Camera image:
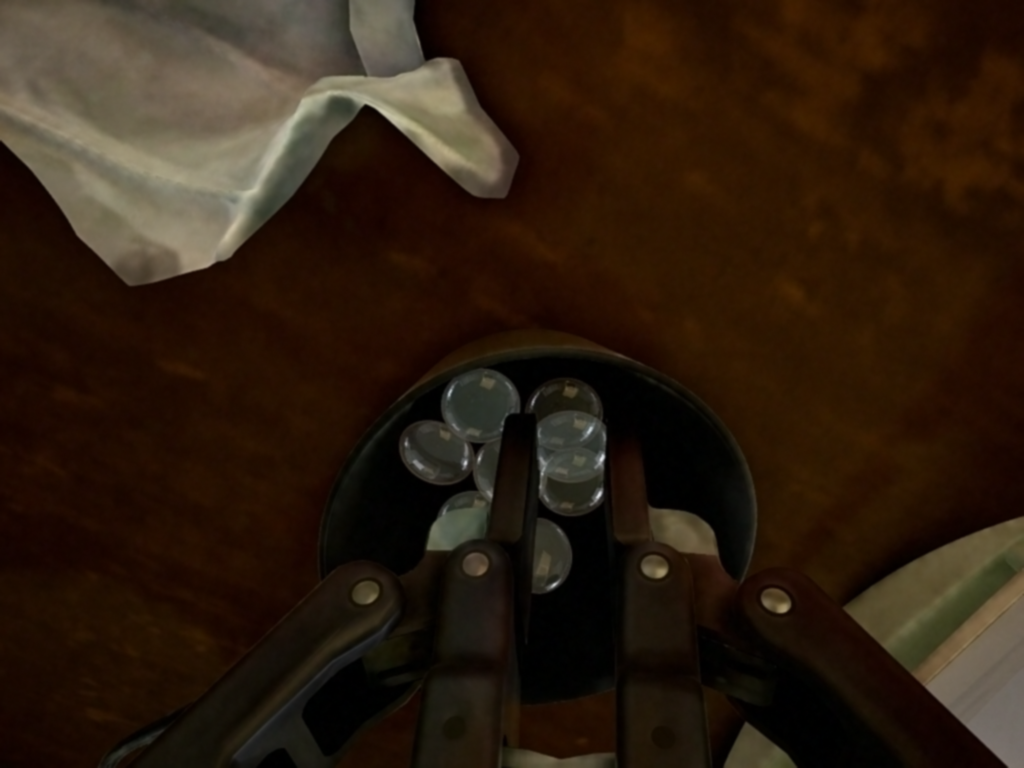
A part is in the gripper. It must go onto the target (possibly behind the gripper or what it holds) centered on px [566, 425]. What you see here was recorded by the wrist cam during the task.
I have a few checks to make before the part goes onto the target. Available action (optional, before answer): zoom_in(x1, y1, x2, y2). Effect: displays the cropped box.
zoom_in(510, 380, 620, 490)
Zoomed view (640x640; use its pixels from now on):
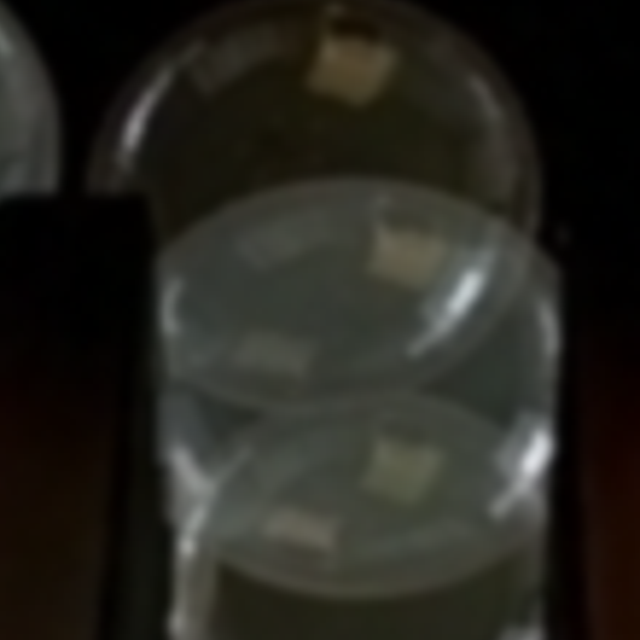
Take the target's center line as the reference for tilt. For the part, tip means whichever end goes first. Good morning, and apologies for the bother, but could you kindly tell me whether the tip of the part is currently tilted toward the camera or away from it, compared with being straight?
Toward
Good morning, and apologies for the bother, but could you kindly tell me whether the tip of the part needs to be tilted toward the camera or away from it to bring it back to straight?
Away
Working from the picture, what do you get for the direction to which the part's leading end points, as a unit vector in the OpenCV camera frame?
[0.09, -0.58, 0.81]
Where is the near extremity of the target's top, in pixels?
(296, 141)
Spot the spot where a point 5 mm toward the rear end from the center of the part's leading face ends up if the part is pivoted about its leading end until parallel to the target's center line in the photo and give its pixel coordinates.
(372, 394)
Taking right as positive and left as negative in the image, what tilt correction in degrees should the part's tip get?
-10.4°
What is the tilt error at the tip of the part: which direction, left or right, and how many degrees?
Right, 10.4°
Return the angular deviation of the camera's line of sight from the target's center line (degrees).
27.7°
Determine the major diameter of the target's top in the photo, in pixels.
280 px
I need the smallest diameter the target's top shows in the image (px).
246 px
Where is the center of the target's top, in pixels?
(328, 264)
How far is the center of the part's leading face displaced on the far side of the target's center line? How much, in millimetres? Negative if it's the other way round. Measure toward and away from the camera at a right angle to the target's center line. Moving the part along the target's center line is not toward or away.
1
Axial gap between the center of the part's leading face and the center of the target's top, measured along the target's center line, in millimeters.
5 mm
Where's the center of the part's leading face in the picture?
(356, 334)
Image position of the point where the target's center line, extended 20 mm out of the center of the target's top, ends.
(393, 513)
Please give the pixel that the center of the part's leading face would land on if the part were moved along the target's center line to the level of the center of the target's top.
(340, 273)
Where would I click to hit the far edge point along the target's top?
(360, 383)
